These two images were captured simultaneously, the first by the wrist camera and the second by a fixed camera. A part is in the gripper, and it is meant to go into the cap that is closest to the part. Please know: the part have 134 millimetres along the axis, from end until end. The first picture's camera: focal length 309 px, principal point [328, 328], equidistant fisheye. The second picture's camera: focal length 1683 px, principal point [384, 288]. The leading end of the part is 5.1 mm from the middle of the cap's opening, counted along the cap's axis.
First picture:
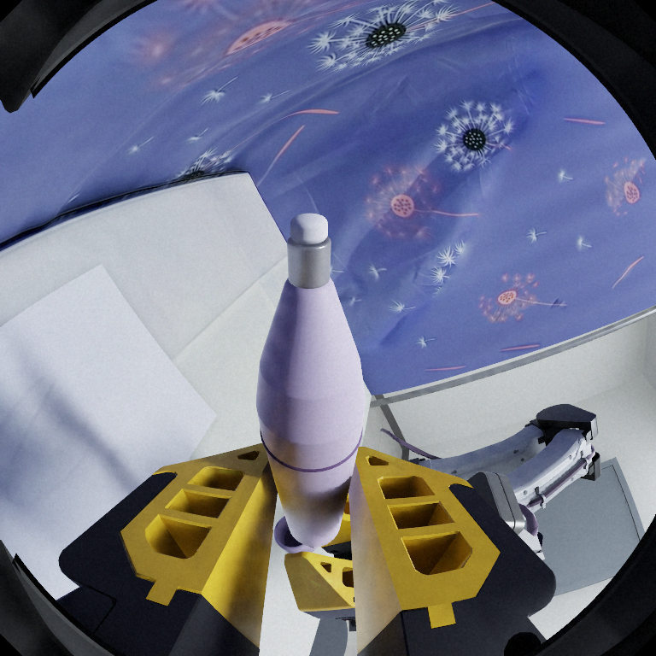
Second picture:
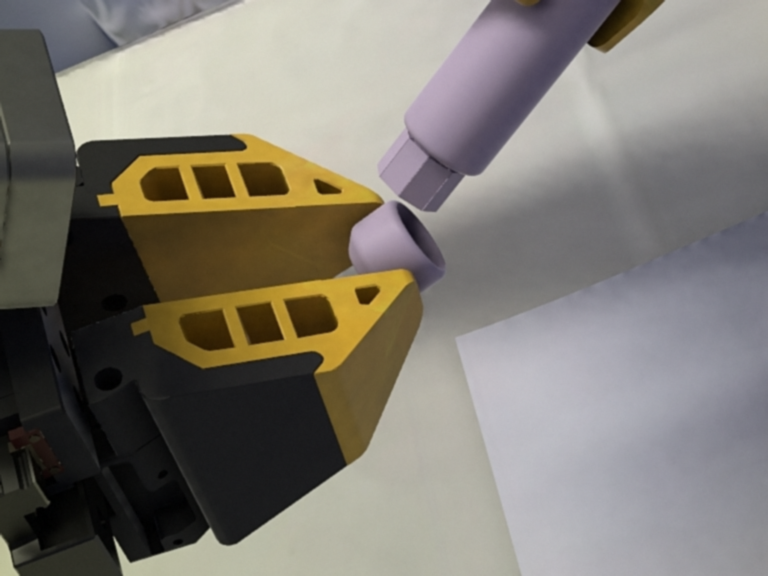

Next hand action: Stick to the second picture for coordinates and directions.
Swing the part's back end 15° toward the bottom of the picture and 7° further from the camera, pivoting on its leading end. Shift the part 10.6 mm toward the bottom of the picture and 6.9 mm further from the camera. Then slide it straight in.

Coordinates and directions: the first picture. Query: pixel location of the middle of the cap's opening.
[293, 530]

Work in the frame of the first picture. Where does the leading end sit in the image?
[314, 531]

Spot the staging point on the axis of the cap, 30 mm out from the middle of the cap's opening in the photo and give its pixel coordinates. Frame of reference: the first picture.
[269, 504]

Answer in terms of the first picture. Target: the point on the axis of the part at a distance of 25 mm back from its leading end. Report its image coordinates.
[314, 516]

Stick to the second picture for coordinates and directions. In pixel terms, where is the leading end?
[406, 188]

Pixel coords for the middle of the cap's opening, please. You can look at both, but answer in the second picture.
[420, 236]

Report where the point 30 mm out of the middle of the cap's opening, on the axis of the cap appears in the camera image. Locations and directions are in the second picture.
[528, 160]

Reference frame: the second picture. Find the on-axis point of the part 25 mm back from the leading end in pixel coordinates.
[474, 102]

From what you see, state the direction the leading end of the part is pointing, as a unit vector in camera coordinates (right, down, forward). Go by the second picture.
[-0.58, 0.73, 0.36]

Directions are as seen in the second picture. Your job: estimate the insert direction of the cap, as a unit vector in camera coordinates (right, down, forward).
[-0.79, 0.56, 0.25]

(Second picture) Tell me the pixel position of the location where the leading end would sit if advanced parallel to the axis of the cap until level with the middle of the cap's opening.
[388, 201]

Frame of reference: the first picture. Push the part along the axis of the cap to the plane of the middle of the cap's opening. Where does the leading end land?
[317, 535]

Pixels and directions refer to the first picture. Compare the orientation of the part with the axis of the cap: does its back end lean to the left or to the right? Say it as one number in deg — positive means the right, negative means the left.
16

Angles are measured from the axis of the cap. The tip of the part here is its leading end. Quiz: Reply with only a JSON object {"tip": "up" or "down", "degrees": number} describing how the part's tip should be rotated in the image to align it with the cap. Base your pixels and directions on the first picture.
{"tip": "down", "degrees": 7}

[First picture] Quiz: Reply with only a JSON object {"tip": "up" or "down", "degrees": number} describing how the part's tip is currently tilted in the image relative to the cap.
{"tip": "up", "degrees": 7}

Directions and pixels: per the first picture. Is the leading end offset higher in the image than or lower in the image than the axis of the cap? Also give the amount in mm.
3.4 mm lower
